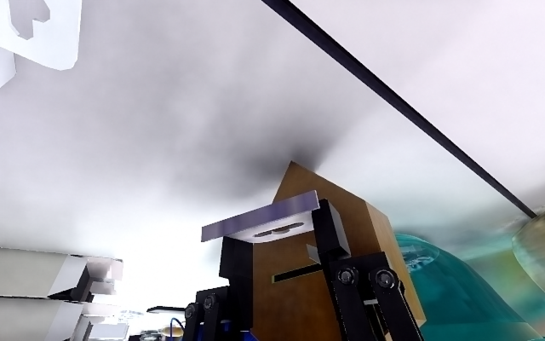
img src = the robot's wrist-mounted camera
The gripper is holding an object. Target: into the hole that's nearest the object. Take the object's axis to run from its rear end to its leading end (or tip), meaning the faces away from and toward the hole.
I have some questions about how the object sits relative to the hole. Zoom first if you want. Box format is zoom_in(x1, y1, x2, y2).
zoom_in(210, 90, 420, 300)
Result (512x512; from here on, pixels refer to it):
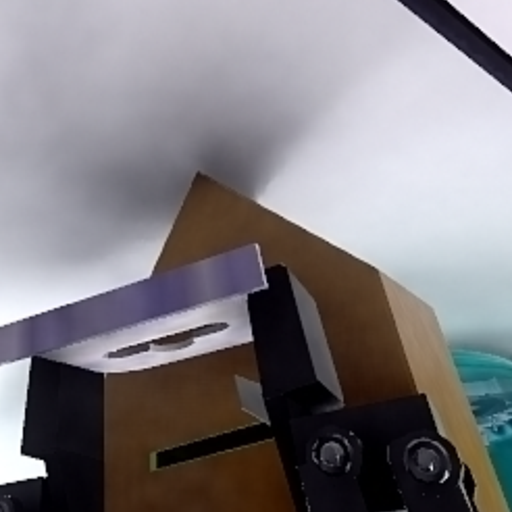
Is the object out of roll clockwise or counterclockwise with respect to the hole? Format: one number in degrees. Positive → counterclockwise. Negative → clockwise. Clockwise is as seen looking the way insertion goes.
-0.7
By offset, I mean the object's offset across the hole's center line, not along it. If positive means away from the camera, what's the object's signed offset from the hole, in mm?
-1.8 mm
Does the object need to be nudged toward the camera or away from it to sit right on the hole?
Away from it
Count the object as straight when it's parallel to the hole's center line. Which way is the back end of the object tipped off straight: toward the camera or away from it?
The back end is tipped toward the camera.
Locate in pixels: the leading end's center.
x=195, y=352
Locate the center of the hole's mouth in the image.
x=226, y=441
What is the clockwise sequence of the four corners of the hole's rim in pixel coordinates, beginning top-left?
x=156, y=452, x=310, y=408, x=314, y=427, x=156, y=469
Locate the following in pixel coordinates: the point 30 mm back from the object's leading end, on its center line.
x=114, y=317
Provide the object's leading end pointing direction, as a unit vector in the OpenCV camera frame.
[0.49, 0.40, 0.77]
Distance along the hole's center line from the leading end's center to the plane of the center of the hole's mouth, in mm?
17.9 mm
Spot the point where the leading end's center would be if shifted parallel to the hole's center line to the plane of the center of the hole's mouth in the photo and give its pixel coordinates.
x=249, y=372
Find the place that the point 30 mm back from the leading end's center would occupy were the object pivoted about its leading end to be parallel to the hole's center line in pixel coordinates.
x=79, y=307
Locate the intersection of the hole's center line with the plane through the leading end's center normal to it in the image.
x=169, y=426
